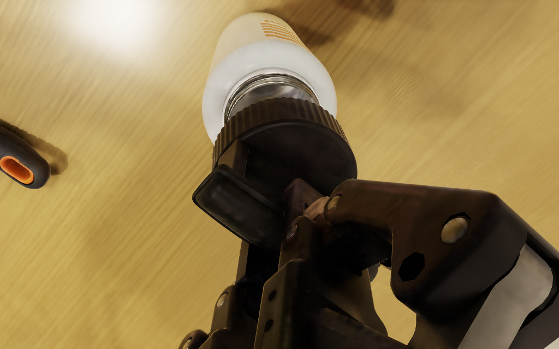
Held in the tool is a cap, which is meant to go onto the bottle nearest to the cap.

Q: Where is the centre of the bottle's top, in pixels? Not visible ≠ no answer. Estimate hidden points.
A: (275, 130)

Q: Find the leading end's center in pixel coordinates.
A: (280, 157)

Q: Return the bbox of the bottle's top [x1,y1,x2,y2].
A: [225, 80, 324, 174]

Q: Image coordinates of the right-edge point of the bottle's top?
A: (324, 119)

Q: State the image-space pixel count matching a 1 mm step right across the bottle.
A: 1.7

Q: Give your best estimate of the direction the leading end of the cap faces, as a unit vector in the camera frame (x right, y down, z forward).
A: [-0.11, -0.59, 0.80]

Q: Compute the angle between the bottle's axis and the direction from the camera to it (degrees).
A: 20 deg

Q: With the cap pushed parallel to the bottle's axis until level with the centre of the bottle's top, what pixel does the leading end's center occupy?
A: (274, 130)

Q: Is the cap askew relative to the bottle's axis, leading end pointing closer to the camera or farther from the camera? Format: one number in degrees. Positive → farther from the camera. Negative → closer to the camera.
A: -11

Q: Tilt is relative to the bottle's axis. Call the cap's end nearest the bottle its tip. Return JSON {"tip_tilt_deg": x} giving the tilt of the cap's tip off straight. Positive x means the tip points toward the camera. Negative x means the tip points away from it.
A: {"tip_tilt_deg": 11}

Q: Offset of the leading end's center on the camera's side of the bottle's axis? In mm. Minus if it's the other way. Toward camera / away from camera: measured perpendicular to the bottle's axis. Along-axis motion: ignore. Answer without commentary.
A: +0.1
